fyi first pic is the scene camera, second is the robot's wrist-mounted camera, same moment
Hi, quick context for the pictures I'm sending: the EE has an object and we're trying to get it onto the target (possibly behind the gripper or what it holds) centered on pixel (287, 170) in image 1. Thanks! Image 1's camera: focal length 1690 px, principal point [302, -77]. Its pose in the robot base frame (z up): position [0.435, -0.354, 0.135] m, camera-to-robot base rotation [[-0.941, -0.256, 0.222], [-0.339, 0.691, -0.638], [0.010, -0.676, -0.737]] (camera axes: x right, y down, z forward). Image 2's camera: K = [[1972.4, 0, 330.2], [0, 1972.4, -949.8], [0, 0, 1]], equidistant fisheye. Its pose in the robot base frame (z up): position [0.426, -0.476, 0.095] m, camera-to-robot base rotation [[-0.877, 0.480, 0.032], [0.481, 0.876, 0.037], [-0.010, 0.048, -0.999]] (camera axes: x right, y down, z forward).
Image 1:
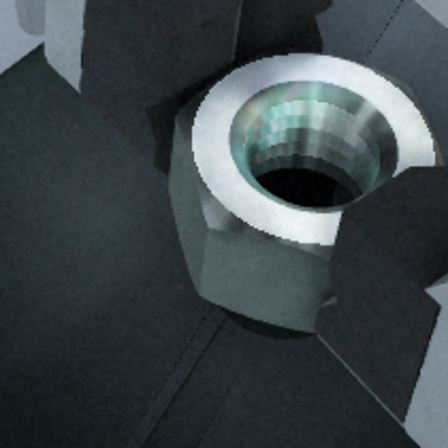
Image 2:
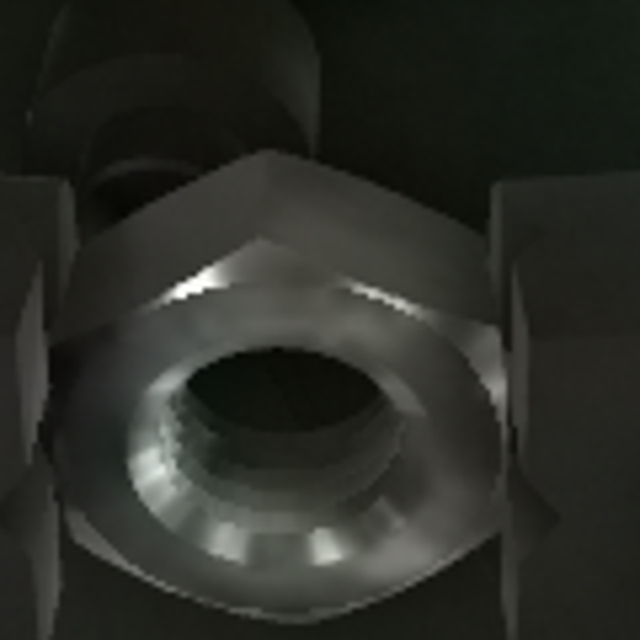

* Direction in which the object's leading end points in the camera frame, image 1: [-0.12, 0.73, 0.67]
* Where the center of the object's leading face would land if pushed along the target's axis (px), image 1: [297, 245]
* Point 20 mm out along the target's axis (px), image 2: [114, 522]
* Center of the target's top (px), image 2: [158, 232]
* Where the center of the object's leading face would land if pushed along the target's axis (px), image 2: [286, 301]

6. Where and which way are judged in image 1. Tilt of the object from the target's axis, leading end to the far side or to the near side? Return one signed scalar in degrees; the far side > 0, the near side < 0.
-5
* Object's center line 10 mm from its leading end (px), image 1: [313, 145]

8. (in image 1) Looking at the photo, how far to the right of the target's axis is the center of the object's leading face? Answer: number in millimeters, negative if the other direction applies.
+0.8

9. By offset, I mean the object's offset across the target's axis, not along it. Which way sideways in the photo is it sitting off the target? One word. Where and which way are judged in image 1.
right
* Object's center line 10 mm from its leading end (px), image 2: [280, 453]
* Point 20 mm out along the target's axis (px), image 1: [288, 16]
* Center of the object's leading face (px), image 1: [297, 227]
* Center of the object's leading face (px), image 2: [285, 335]

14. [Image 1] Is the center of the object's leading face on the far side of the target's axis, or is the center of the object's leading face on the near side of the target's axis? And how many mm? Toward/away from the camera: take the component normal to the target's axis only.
7.2 mm to the near side

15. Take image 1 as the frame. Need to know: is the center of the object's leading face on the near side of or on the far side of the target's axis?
Near side
